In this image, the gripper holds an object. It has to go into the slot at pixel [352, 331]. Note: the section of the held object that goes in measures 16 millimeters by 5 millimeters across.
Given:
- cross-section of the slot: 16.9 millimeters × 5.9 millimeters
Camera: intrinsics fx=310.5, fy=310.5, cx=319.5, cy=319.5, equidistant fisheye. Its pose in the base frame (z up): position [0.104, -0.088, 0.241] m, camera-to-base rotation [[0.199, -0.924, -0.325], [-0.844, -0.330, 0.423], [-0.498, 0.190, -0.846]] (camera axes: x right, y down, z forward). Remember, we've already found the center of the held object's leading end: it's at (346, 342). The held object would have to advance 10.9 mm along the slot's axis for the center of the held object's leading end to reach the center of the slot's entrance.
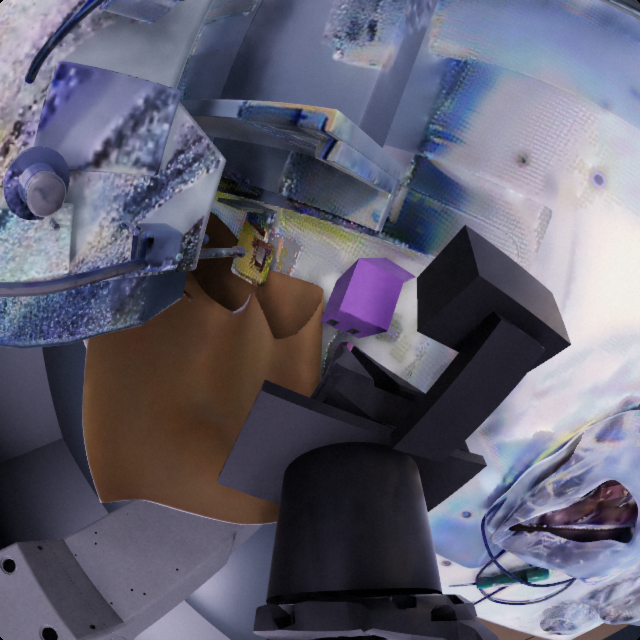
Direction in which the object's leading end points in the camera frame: [0.36, -0.91, 0.21]
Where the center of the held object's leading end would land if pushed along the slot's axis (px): (351, 328)
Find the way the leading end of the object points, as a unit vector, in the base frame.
[0.85, 0.08, -0.53]
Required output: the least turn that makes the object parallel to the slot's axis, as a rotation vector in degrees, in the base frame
[0, 0, 0]
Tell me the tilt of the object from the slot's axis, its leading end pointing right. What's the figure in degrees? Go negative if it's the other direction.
0
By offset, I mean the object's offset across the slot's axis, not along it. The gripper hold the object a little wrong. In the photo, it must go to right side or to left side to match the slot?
Right side
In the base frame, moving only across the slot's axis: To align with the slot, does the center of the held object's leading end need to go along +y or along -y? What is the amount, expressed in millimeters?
+y, 1.1 mm
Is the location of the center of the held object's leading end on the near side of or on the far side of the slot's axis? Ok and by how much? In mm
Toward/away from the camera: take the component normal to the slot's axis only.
Unclear from this view: somewhere between 15.0 mm to the near side and 1.0 mm to the near side. I'd look again from closer, or from another side.
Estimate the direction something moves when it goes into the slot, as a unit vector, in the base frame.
[0.84, 0.08, -0.53]
